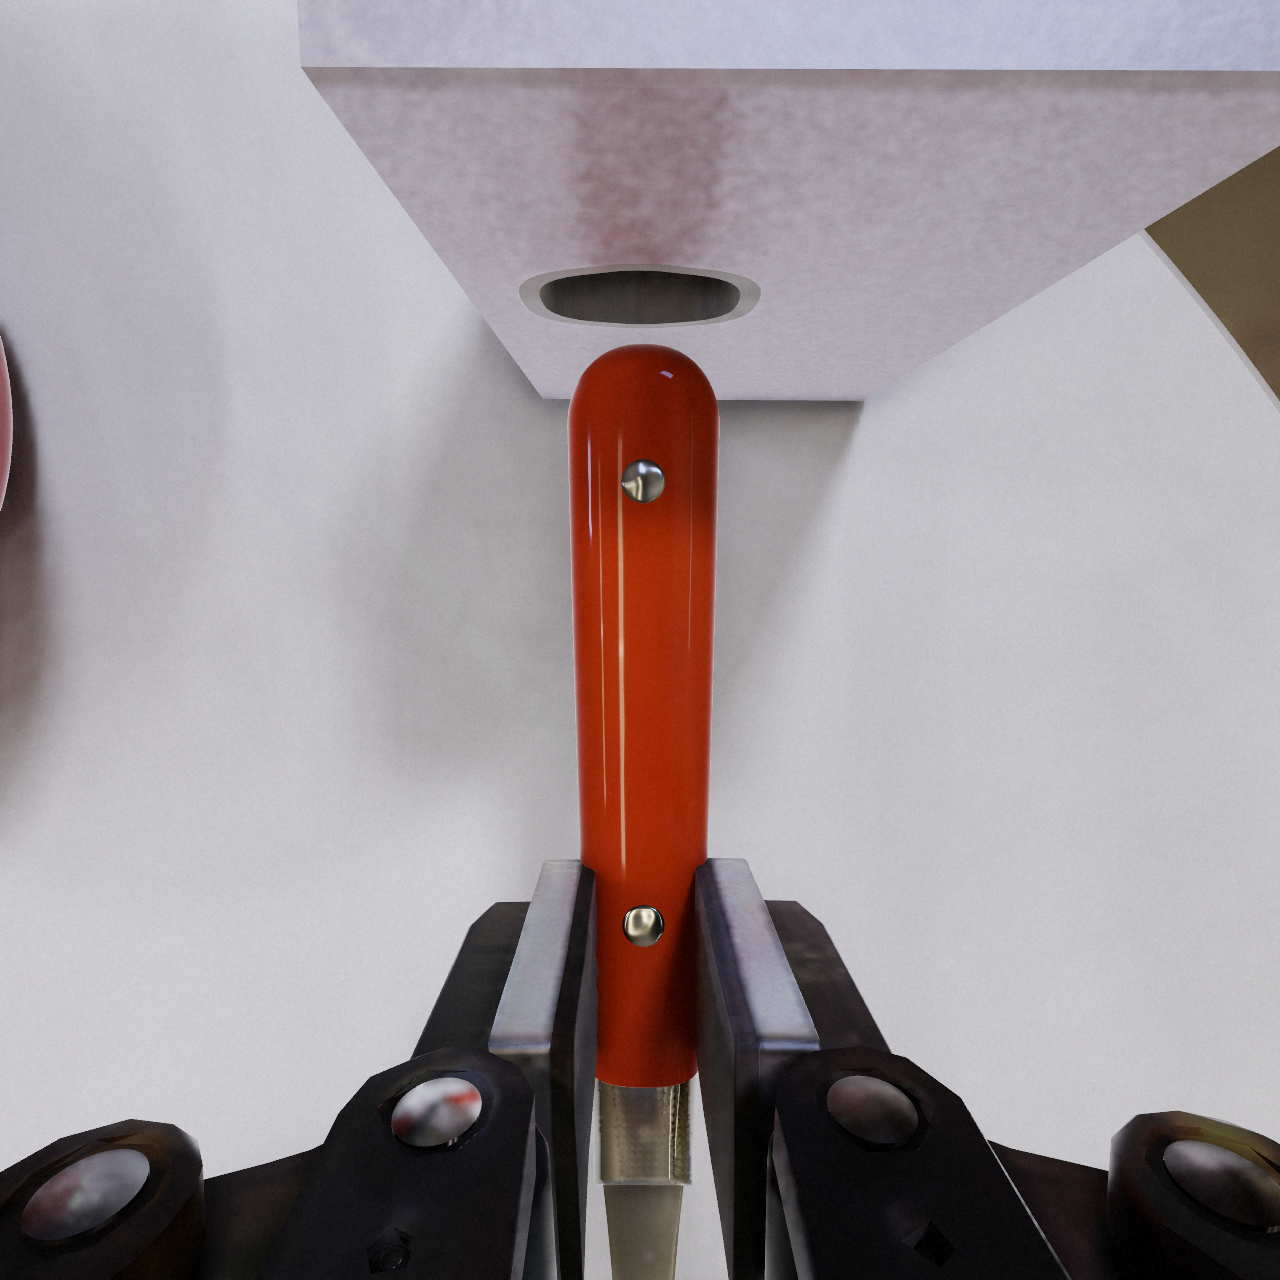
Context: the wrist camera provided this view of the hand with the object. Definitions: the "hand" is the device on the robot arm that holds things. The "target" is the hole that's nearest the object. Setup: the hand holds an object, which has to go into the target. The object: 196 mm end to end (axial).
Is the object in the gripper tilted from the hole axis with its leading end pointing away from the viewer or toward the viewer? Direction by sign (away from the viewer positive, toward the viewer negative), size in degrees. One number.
5
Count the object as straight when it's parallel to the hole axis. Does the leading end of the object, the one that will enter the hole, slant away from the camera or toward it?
away
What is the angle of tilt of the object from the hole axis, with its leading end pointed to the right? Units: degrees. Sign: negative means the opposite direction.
0
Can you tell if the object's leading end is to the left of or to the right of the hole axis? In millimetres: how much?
right, 0.5 mm
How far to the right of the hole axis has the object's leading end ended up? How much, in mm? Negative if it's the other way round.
0.5
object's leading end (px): [643, 347]
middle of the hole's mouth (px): [640, 300]
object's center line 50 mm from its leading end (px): [643, 766]
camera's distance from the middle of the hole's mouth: 9.4 cm
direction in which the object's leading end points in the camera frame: [0.00, -1.00, -0.05]
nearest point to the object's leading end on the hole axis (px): [639, 348]
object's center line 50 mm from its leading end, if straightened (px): [641, 757]
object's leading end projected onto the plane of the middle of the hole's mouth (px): [644, 299]
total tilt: 5 degrees
